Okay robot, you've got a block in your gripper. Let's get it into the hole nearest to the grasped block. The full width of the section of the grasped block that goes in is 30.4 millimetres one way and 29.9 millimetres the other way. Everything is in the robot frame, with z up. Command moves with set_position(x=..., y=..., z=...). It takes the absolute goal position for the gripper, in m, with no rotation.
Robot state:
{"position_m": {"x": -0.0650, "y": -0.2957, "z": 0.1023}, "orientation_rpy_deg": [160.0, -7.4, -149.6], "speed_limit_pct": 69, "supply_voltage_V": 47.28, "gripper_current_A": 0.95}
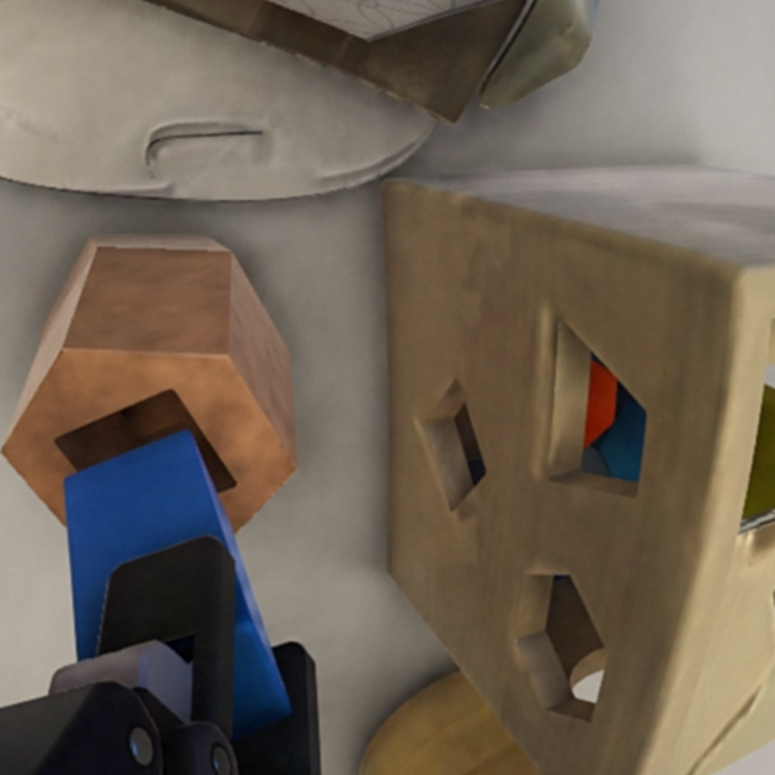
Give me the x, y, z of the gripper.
{"x": -0.0650, "y": -0.2957, "z": 0.1023}
